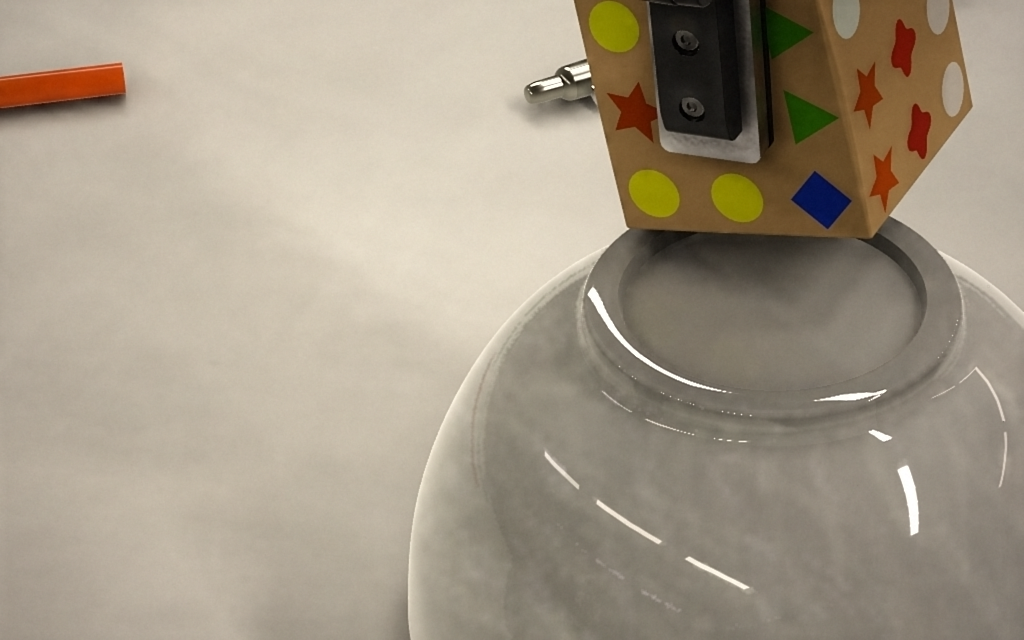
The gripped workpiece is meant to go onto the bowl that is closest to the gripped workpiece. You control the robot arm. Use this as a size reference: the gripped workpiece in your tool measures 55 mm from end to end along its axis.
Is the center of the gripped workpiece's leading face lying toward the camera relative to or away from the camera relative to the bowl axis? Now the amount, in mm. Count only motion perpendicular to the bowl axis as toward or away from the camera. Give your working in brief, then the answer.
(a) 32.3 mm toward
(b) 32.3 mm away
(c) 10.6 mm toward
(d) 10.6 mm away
Bottom at (803, 170), bowl at (771, 308)
Gap along the axis ≈ 10.4 mm
Pushed straight on, it lands at (802, 213)
Its miss has a component of 95.7 px away from the camera
Scale that way ≈ 2.96 px/mm
Offset = 95.7 / 2.96 = 32.3 mm
Answer: b

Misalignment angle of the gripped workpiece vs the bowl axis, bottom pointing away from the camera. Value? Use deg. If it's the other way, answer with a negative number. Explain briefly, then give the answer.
If it were straight, the gripped workpiece would be seen about 55° from end-on
It's seen about 63° from end-on
Its back end leans 63 - 55 = 8° away from the camera, so its bottom points toward the camera
Answer: -8

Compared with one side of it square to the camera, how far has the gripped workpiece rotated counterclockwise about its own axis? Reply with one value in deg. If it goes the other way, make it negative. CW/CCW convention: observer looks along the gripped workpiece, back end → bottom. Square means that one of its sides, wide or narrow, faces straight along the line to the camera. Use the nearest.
-30

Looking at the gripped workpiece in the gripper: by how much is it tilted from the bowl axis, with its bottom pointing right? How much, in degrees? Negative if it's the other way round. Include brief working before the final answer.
Bottom at (803, 170)
30 mm back along its center line: (772, 37)
If it were straight, that would be at (806, 44)
The difference has a component of 34.0 px left
At about 5.13 px/mm, that's 34.0 / 5.13 = 6.6 mm
Its back end leans asin(6.6 / 30) = 13° that way, so its bottom points right
Answer: +13
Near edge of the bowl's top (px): (769, 402)
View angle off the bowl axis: 53°
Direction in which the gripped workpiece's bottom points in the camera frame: [0.24, 0.85, 0.47]
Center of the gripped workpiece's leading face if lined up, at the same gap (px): (772, 265)
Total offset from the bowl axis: 32.8 mm
